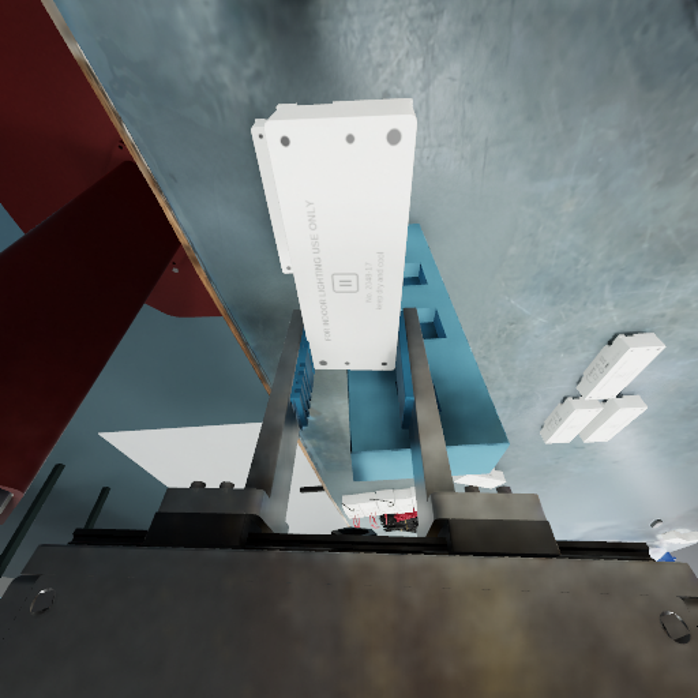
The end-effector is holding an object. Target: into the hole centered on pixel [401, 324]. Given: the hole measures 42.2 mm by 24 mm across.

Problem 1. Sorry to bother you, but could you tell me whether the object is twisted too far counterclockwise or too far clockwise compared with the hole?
Clockwise
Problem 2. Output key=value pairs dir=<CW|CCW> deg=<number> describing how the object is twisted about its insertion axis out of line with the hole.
dir=CW deg=6
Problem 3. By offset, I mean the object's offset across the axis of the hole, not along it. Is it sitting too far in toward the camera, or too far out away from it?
Too far in toward the camera
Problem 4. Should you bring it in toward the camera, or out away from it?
Out away from it
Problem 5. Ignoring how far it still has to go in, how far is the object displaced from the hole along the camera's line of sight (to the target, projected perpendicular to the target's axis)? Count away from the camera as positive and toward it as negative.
-26 mm
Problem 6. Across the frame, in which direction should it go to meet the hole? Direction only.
right
